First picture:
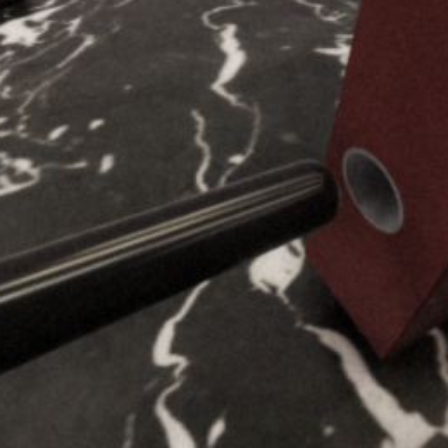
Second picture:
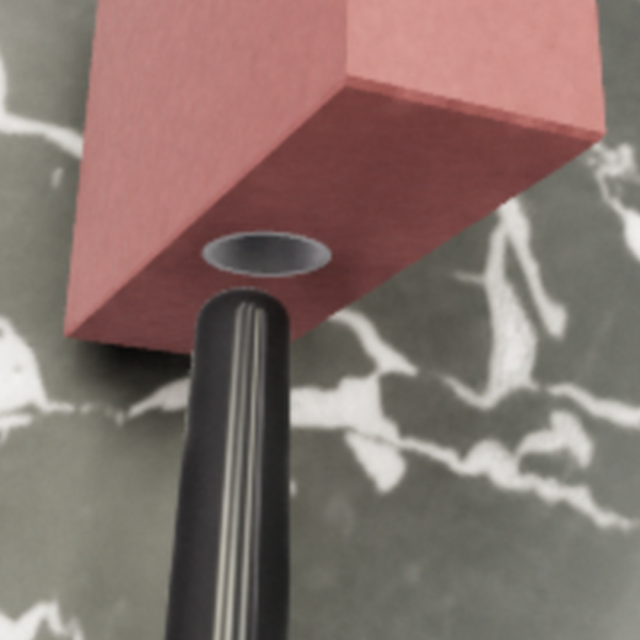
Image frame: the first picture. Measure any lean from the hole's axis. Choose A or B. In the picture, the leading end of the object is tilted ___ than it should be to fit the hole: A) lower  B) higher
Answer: A

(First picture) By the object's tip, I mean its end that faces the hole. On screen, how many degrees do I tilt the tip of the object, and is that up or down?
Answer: 5.2°, up

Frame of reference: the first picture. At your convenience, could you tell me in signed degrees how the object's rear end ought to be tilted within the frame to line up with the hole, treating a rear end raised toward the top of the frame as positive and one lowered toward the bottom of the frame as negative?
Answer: -5.2°

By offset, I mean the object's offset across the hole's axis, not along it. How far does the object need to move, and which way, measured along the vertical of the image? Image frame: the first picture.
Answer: 3.0 mm toward the bottom

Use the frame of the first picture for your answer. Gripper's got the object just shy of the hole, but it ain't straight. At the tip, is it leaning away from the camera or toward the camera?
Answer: Away

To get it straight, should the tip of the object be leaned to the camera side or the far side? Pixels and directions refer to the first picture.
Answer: Lean it 5.0° to the camera side.

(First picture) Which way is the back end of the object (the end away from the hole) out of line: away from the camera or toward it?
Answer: Toward it
